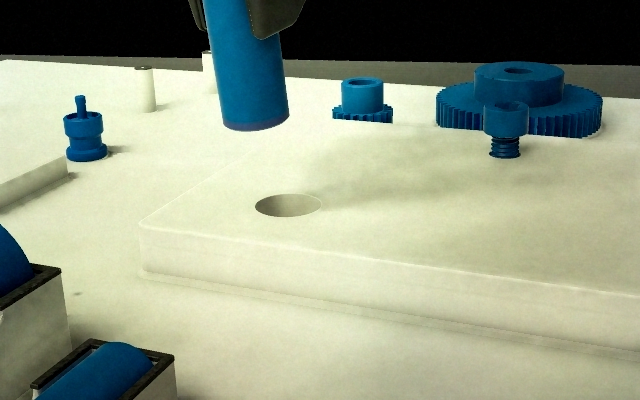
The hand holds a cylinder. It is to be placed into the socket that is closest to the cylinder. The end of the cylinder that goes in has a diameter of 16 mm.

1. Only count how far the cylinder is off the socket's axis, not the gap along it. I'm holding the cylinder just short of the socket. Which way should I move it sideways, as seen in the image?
Right.

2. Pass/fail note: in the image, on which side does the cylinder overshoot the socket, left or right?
Left

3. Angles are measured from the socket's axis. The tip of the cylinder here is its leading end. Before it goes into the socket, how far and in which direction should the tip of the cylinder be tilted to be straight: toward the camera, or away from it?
4.3° toward the camera

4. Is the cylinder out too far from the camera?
No

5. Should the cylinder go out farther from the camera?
Yes

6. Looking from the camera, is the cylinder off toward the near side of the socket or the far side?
Near side

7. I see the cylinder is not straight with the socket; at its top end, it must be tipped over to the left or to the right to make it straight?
It must be tipped to the right.

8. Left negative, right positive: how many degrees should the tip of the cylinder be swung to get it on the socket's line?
-4.9°

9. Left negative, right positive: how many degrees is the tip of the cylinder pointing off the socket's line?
4.9°
